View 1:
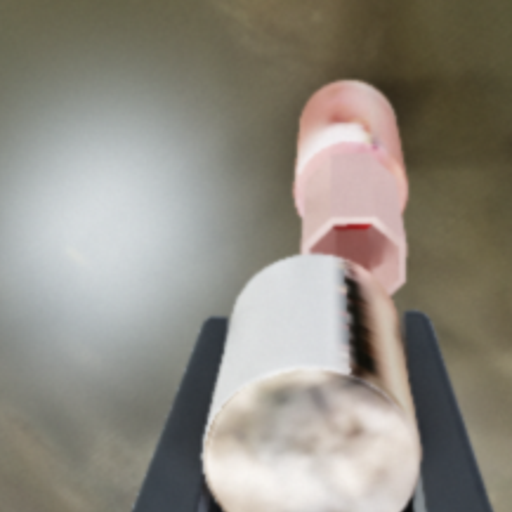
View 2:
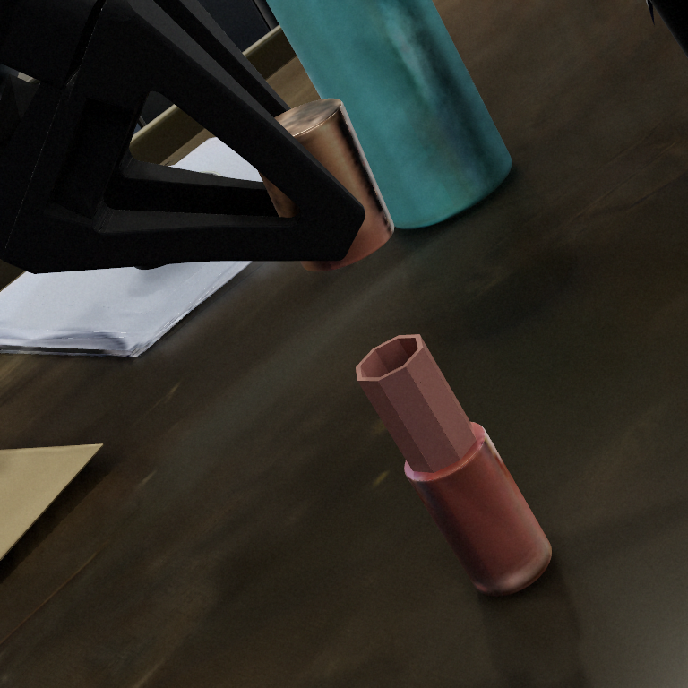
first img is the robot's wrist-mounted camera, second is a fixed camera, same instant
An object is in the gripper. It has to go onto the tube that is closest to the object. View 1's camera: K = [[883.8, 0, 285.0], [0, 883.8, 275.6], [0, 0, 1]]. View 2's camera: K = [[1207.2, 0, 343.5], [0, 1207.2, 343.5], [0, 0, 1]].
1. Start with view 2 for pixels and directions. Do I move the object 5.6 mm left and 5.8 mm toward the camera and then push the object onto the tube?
Not yet. Tilt the object's back end 6° left, pivoting on its leading end. Then make that move, and slide it straight on.
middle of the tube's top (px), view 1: (353, 264)
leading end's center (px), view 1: (314, 330)
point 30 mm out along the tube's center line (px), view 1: (357, 354)
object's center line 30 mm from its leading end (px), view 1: (312, 438)
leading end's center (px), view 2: (348, 246)
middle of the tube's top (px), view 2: (388, 357)
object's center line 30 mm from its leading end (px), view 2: (302, 142)
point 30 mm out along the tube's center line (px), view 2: (333, 264)
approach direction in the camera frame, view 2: [0.48, 0.79, 0.39]
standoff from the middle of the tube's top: 30.2 mm
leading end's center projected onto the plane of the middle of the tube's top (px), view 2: (402, 338)
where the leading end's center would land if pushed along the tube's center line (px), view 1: (317, 242)
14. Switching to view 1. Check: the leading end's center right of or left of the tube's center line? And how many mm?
left, 6.6 mm
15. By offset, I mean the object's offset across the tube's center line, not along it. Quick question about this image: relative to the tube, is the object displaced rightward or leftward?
It's displaced leftward.
